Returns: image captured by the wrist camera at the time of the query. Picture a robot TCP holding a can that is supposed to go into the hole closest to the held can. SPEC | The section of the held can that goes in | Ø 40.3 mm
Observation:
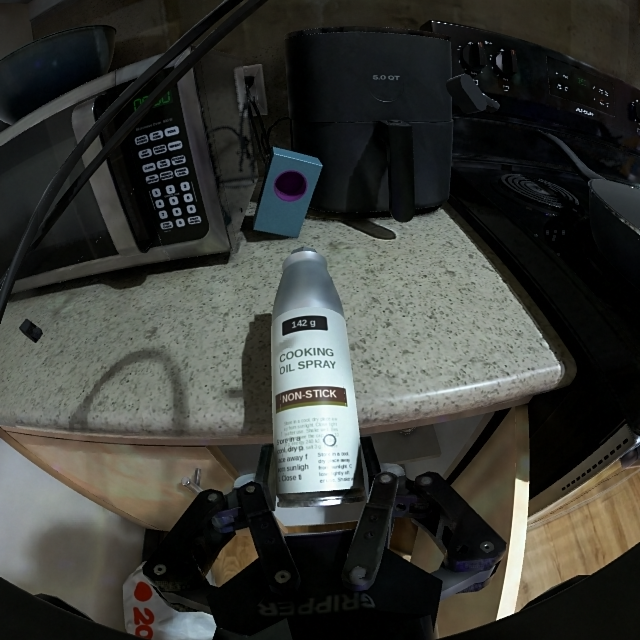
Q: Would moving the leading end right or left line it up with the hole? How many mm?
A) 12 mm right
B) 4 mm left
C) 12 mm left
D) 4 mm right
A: D
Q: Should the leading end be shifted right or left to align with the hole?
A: right
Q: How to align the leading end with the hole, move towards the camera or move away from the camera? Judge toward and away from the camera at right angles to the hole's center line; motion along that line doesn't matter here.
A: away
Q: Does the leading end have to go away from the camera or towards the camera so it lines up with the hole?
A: away
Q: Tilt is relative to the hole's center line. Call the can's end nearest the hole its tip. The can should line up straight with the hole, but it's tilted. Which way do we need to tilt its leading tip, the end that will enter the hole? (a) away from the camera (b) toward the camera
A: a
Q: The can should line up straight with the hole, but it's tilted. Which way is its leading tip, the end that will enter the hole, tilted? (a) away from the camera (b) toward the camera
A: b
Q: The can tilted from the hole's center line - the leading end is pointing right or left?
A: right
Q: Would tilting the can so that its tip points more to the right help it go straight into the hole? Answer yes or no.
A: no
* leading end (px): (304, 257)
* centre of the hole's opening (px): (290, 186)
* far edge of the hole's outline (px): (294, 199)
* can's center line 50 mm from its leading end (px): (307, 307)
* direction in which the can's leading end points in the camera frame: [-0.08, -0.85, 0.52]
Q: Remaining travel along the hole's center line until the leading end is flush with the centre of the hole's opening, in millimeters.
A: Unclear from this far: roughly 158 to 203 mm. A closer look would help.
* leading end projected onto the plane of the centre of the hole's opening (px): (287, 185)
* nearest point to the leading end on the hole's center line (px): (309, 258)
